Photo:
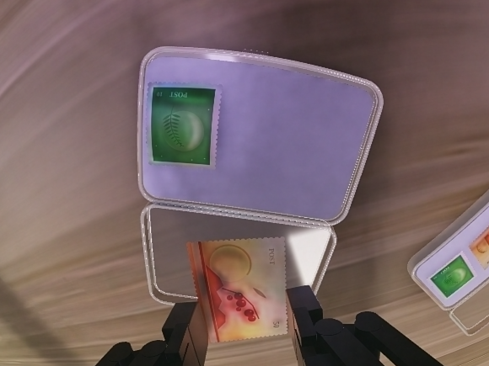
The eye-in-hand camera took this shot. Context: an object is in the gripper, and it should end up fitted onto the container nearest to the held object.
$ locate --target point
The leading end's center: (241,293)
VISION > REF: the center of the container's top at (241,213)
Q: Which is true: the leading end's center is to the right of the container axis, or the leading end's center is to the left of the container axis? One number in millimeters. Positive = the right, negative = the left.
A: 2
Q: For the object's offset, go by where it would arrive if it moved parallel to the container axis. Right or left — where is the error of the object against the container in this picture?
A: Right
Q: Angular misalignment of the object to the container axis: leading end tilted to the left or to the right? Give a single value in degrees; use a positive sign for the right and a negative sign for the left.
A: -2
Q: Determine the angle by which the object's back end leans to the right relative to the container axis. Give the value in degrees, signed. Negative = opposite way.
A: 2
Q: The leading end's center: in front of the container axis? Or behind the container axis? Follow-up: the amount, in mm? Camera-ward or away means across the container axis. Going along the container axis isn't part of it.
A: Behind, 14 mm
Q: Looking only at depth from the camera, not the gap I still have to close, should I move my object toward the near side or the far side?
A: Toward the near side.
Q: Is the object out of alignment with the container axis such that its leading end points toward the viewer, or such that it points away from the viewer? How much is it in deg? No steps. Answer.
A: Away, 13°
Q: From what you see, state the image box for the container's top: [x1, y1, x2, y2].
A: [142, 42, 389, 320]
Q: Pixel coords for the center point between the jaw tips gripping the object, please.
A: (244,313)
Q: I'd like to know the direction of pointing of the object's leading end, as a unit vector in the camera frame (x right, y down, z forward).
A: [-0.09, -0.40, 0.91]
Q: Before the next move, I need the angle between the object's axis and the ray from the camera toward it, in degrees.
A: 34°
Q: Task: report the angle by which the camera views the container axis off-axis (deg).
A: 31°
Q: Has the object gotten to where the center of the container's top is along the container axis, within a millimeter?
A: No
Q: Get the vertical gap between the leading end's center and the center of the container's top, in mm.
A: 28 mm
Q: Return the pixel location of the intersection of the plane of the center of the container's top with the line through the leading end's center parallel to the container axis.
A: (244,243)
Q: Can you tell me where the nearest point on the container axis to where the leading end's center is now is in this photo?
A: (236,261)
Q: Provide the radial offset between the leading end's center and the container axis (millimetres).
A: 14 mm
